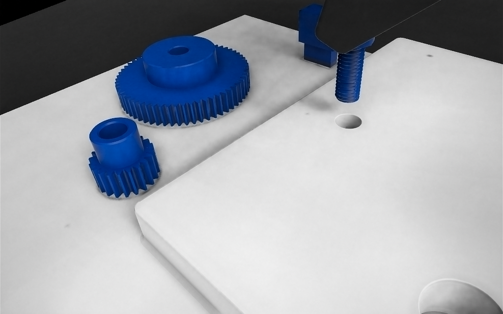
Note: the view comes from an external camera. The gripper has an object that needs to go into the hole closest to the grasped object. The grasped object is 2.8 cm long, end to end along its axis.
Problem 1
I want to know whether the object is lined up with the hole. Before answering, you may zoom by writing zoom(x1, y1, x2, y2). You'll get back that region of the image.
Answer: zoom(270, 40, 400, 170)
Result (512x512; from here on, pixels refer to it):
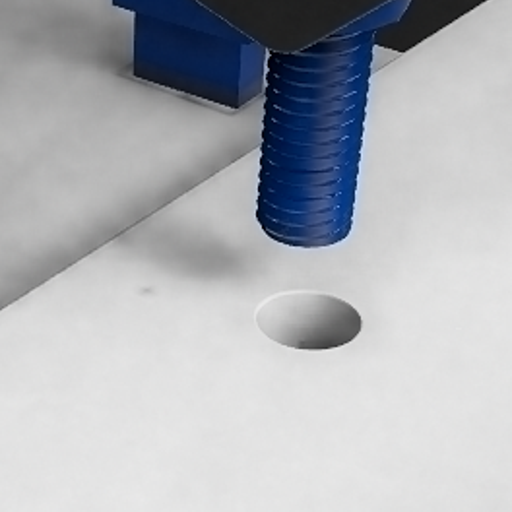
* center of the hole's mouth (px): (308,318)
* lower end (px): (303,222)
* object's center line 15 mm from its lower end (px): (319,62)
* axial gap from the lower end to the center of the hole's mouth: 8.5 mm
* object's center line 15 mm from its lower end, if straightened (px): (321,61)
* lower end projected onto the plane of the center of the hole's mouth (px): (294,304)
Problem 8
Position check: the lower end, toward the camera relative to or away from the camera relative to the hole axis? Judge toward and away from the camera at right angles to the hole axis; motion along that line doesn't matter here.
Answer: away
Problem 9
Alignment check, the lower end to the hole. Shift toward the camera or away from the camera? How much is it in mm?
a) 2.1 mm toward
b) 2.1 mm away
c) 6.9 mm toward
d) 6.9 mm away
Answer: a
